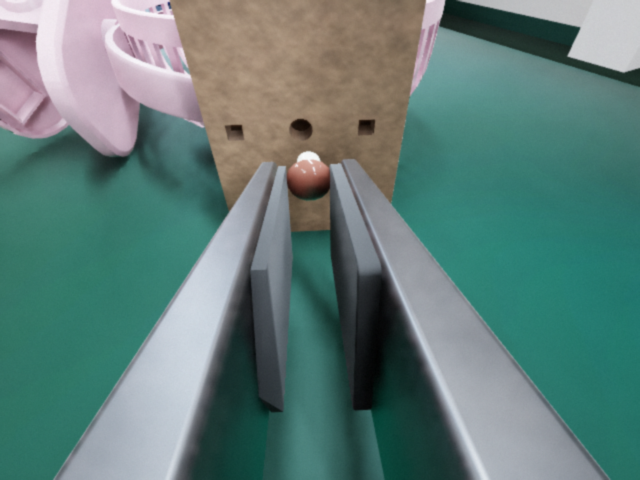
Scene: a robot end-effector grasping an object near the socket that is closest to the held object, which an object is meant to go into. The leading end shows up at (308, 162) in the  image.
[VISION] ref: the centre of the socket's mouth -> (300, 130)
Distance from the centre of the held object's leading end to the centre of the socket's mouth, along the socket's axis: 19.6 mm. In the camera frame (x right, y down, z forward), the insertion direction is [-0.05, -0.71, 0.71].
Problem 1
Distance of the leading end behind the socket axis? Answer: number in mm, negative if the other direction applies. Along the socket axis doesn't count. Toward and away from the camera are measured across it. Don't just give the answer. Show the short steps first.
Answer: Leading end at (308, 162), socket at (300, 130)
Gap along the axis ≈ 19.6 mm
Pushed straight in, it lands at (307, 130)
Its miss has a component of 0.1 px away from the viewer
Scale that way ≈ 2.86 px/mm
Offset = 0.1 / 2.86 = 0.0 mm
Final answer: 0.0
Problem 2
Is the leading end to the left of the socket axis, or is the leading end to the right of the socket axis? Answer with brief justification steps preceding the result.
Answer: Leading end at (308, 162), socket at (300, 130)
Gap along the axis ≈ 19.6 mm
Pushed straight in, it lands at (307, 130)
Its miss has a component of 6.3 px to the right
Scale that way ≈ 3.02 px/mm
Offset = 6.3 / 3.02 = 2.1 mm
Final answer: right
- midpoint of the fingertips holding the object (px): (310, 213)
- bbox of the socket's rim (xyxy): [289, 119, 312, 141]
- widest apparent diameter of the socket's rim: 24 px
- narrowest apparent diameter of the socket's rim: 22 px
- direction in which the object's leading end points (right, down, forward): [-0.05, -0.70, 0.71]
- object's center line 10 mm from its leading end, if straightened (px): (309, 182)
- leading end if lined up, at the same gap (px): (301, 162)
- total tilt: 1°
